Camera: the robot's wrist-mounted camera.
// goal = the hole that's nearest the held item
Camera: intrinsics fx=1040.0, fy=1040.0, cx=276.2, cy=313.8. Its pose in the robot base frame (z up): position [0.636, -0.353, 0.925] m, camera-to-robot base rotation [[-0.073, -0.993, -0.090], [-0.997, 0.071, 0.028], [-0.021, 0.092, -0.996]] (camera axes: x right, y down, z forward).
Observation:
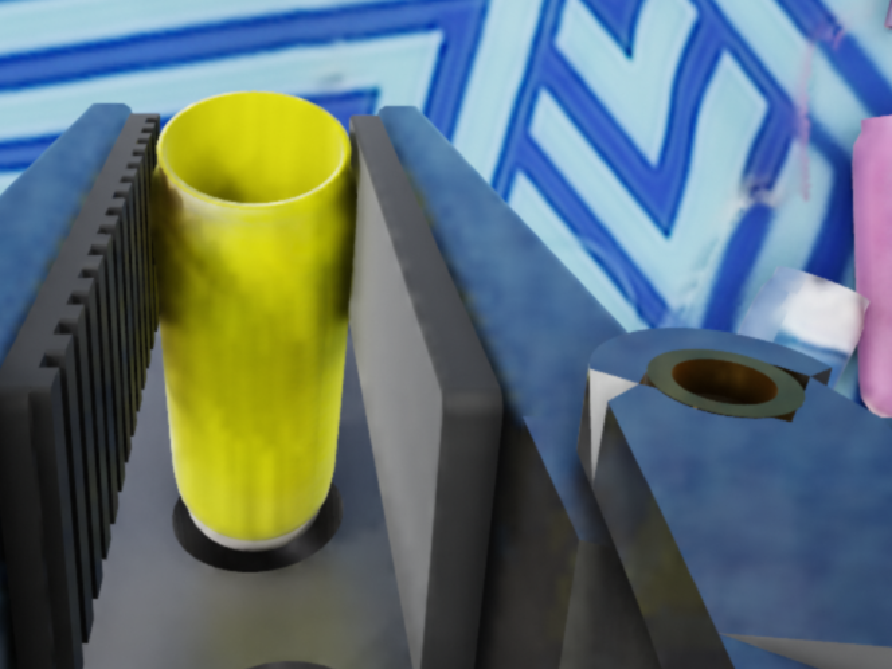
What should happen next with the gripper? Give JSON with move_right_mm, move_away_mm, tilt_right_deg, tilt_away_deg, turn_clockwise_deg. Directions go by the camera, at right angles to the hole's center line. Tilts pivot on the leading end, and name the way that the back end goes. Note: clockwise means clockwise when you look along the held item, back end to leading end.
{"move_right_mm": 0.2, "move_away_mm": 2.0, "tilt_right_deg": -4, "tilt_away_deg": 17, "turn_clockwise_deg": 0}
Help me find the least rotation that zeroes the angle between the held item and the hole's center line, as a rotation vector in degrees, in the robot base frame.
[-2, 16, 4]
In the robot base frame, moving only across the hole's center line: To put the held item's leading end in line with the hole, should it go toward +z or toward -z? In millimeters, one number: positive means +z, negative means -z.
-2
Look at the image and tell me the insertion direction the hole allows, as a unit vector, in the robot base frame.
[-0.91, 0.00, -0.42]
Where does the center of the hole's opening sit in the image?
(257, 510)
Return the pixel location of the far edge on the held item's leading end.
(249, 437)
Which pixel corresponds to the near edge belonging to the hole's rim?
(264, 571)
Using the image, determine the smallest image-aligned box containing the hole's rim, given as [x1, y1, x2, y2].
[172, 457, 343, 572]
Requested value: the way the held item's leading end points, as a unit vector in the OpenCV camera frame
[-0.02, 0.69, 0.72]
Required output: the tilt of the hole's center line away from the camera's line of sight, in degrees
50
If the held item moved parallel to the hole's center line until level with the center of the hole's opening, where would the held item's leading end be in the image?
(257, 520)
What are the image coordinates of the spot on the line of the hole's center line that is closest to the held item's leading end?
(254, 482)
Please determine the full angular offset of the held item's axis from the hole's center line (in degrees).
17
